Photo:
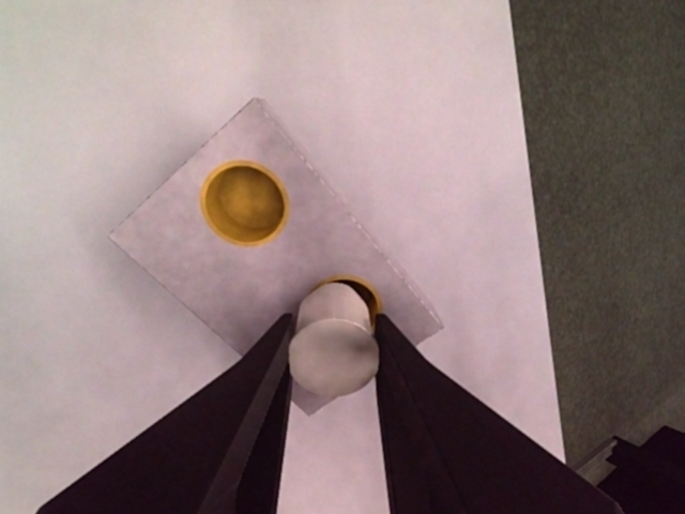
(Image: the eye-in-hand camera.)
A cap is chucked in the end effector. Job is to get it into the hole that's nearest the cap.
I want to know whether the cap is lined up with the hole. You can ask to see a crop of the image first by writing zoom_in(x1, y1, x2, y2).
zoom_in(230, 240, 400, 410)
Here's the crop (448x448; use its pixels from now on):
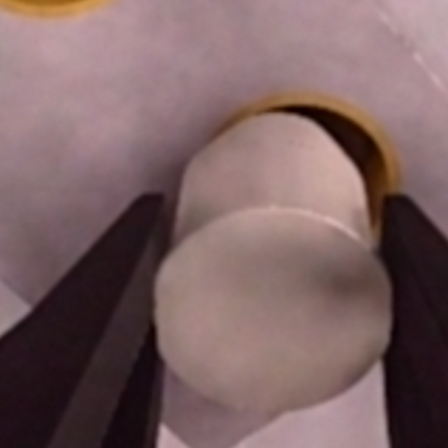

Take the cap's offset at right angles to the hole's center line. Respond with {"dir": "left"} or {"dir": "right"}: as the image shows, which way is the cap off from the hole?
{"dir": "left"}

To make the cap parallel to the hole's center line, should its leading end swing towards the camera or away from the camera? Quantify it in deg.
1° towards
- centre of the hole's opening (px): [298, 186]
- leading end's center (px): [272, 195]
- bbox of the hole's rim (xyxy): [207, 104, 389, 263]
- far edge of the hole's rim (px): [300, 263]
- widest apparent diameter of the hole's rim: 182 px
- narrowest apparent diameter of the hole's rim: 158 px
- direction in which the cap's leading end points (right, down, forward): [-0.02, -0.36, 0.93]
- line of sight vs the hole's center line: 30°
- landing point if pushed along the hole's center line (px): [272, 186]
